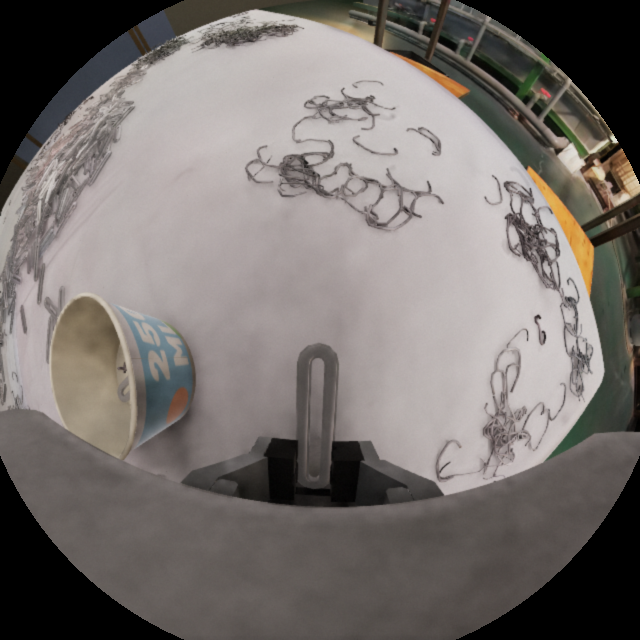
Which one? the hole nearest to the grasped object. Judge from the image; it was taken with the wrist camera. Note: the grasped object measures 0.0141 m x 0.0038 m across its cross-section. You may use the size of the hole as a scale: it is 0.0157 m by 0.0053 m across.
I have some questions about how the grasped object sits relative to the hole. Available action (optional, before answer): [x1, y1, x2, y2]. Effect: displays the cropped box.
[210, 380, 370, 540]
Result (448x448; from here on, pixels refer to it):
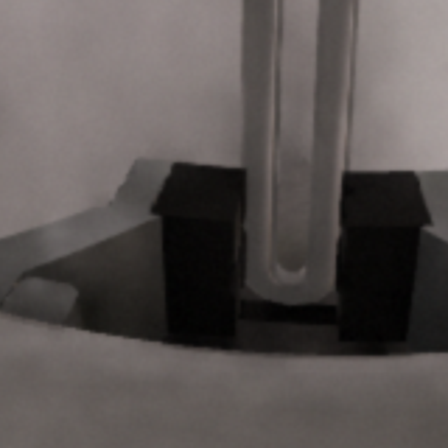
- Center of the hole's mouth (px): (288,312)
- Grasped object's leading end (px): (290,301)
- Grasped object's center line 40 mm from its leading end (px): (299,55)
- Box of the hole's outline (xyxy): [230, 298, 344, 325]
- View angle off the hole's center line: 55°
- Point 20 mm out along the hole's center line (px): (293,194)
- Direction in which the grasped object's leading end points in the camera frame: [-0.04, 1.00, 0.01]
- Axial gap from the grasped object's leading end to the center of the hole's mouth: 0 mm
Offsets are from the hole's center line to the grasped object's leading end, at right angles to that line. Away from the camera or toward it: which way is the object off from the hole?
away
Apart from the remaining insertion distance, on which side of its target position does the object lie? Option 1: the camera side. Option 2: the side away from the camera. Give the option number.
2
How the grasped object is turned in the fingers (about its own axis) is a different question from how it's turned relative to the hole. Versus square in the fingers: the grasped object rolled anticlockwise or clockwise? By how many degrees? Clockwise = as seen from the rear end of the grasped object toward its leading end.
Clockwise, 1°
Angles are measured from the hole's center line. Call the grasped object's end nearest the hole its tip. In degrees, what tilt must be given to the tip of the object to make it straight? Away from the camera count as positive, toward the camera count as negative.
-6°
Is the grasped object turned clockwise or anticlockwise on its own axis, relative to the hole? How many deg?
0°
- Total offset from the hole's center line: 3 mm
